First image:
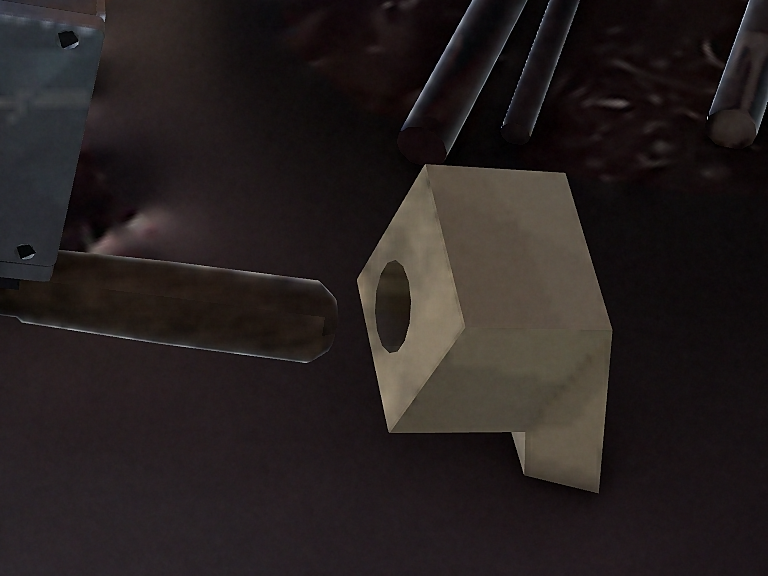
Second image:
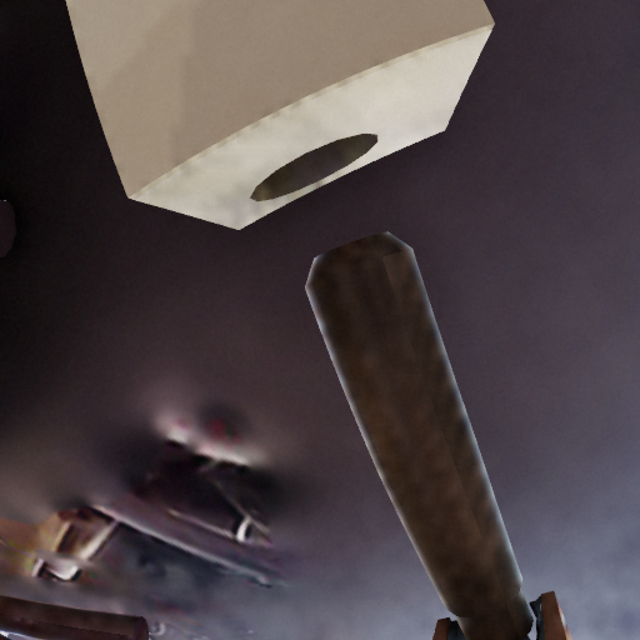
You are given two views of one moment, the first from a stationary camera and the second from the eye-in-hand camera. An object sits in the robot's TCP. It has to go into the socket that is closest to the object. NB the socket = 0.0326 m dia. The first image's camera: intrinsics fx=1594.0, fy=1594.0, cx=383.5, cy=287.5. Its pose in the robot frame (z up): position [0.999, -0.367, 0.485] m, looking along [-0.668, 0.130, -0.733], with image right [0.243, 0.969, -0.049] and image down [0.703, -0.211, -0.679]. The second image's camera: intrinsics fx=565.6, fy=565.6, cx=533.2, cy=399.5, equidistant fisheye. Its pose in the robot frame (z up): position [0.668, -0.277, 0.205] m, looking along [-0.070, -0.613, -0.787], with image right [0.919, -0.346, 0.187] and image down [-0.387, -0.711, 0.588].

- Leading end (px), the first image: (328, 323)
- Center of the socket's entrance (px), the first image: (392, 306)
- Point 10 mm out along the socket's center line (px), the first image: (365, 305)
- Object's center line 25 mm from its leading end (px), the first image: (259, 314)
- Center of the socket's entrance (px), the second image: (314, 167)
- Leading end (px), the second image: (351, 245)
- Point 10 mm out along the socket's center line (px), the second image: (332, 205)
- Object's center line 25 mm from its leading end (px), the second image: (383, 338)
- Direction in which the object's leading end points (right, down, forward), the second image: [-0.29, -0.91, -0.28]
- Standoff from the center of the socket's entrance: 19.5 mm
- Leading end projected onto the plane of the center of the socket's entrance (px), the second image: (320, 177)
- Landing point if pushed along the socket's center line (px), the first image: (380, 324)
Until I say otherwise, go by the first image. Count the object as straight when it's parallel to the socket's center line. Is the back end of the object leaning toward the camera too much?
No
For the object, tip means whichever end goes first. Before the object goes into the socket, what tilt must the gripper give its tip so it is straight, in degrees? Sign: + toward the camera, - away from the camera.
-3°
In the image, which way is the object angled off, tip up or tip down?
Tip down
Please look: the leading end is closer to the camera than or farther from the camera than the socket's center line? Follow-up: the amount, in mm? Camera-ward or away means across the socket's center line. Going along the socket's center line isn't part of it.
10.7 mm farther
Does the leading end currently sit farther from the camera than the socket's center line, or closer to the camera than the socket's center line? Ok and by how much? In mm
10.7 mm farther
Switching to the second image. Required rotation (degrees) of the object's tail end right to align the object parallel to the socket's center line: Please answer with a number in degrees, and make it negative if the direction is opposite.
7
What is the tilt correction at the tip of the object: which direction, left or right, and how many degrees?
Left, 7°
